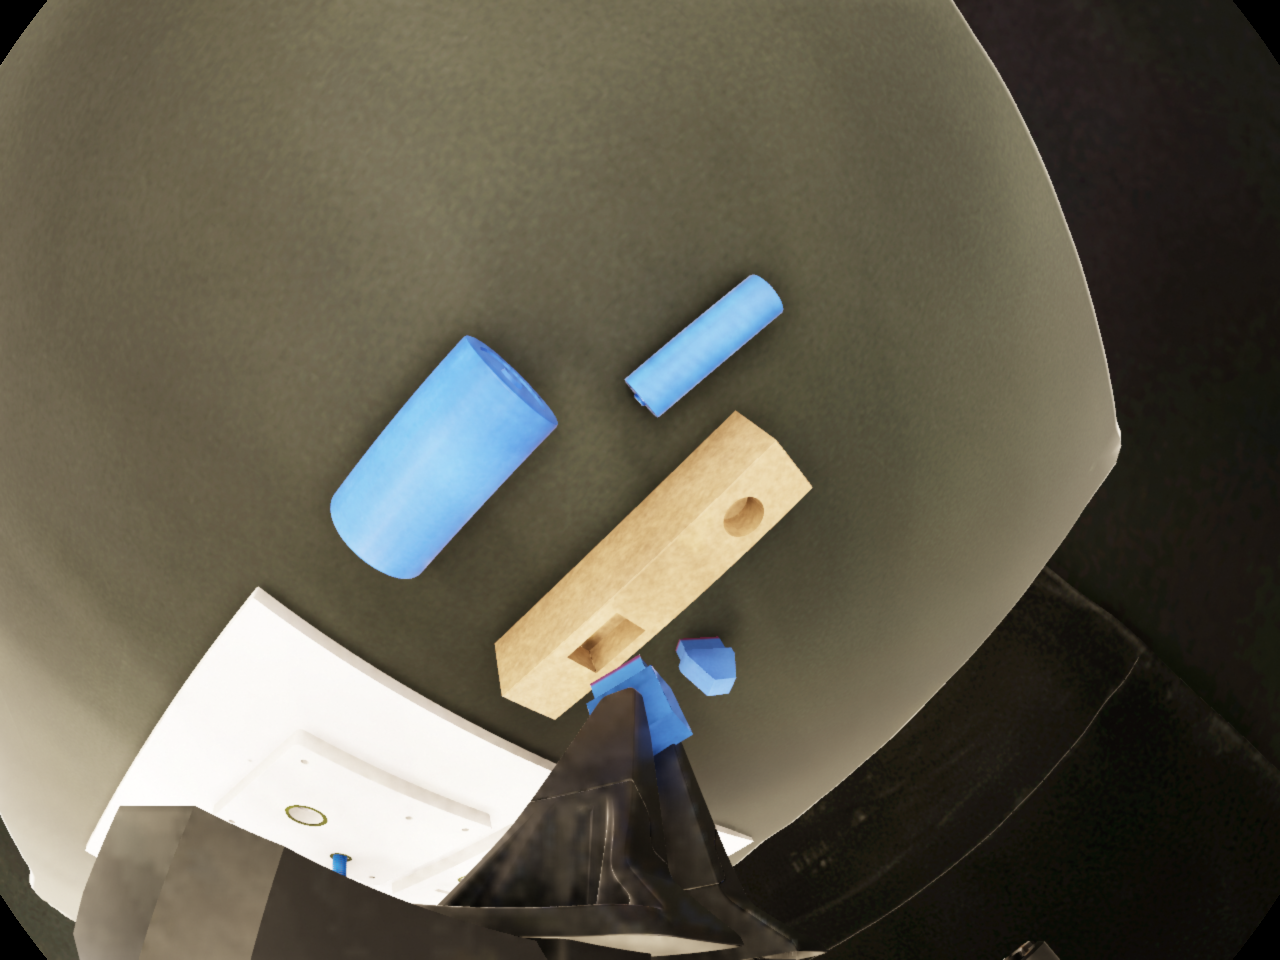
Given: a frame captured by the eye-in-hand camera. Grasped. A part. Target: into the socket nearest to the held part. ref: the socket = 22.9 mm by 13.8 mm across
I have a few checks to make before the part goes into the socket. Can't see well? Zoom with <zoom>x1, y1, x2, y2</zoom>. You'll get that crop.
<zoom>550, 580, 690, 720</zoom>
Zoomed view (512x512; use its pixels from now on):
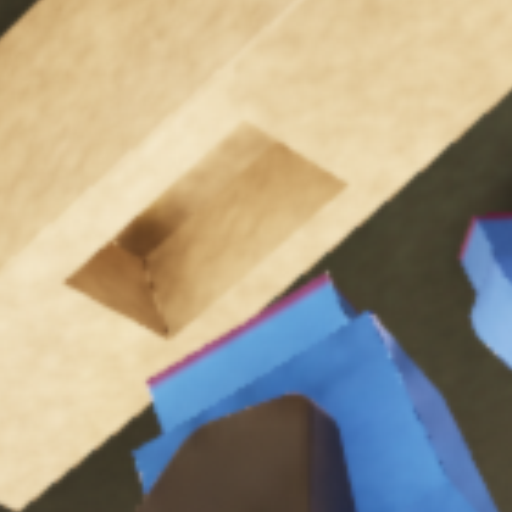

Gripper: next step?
Tilt the part's rear end 5° away from the viewer, pivoting on its leading end. Twist it 14° anticlockwise, as seen from its rear end. Shift the part 1 mm to the left and 2 mm away from the viewer. Then guide it straight in.

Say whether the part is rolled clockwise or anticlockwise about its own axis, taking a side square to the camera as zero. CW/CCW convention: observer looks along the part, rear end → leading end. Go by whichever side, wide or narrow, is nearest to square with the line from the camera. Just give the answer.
Anticlockwise

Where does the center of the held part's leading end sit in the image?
(260, 354)

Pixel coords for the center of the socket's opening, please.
(205, 235)

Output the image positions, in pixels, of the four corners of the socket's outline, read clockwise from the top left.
(60, 283), (245, 118), (349, 184), (170, 340)

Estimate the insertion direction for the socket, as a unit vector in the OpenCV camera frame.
[-0.30, -0.43, 0.85]

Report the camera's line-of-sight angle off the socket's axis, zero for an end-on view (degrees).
46°

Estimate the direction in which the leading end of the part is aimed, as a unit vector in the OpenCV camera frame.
[-0.28, -0.36, 0.89]

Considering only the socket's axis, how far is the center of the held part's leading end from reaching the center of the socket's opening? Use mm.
17 mm

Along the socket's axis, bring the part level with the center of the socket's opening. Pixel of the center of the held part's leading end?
(207, 217)
